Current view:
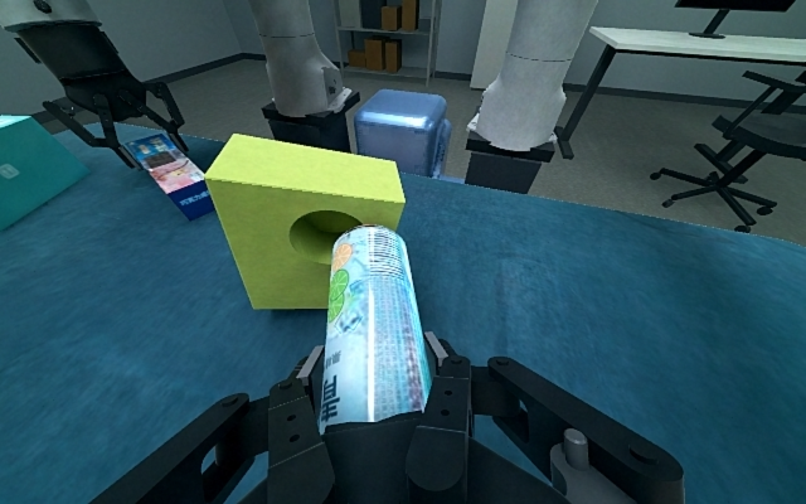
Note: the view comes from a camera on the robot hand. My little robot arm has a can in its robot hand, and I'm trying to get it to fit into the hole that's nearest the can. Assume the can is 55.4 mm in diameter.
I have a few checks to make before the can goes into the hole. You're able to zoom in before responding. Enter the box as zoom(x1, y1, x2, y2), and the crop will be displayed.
zoom(150, 120, 510, 480)
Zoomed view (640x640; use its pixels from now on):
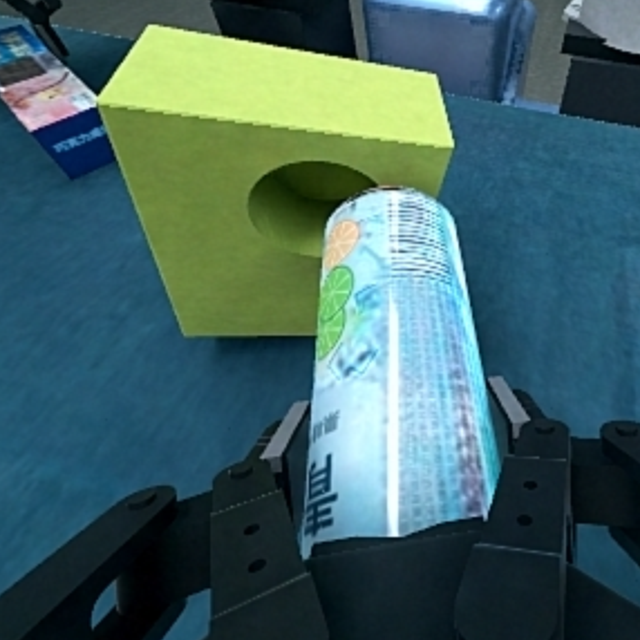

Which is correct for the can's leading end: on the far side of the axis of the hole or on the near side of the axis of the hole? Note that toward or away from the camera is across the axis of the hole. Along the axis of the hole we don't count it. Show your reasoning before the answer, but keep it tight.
Leading end at [391, 227], hole at [321, 214]
Gap along the axis ≈ 2.5 mm
Pushed straight in, it lands at [390, 222]
Its miss has a component of 8.7 px to the far side
Scale that way ≈ 1.6 px/mm
Offset = 8.7 / 1.6 = 5.4 mm
Final answer: Far side

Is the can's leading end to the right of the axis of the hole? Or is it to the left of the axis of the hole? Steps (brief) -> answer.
Leading end at [391, 227], hole at [321, 214]
Gap along the axis ≈ 2.5 mm
Pushed straight in, it lands at [390, 222]
Its miss has a component of 68.9 px right
Scale that way ≈ 2.38 px/mm
Offset = 68.9 / 2.38 = 28.9 mm
Final answer: Right

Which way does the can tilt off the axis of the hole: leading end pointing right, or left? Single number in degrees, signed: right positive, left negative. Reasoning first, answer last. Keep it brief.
Leading end at [391, 227]
50 mm back along its center line: [397, 329]
If it were straight, that would be at [399, 328]
The difference has a component of 2.2 px left
At about 2.77 px/mm, that's 2.2 / 2.77 = 0.8 mm
Its tail end leans asin(0.8 / 50) = 1° that way, so its leading end points right
Final answer: 1

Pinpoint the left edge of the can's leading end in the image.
[331, 226]

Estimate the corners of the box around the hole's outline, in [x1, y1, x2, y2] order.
[247, 161, 389, 256]

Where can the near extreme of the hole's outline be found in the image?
[316, 160]

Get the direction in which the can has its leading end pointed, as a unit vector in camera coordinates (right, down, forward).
[-0.13, -0.76, 0.64]

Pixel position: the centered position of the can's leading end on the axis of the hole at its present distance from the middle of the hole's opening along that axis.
[321, 218]
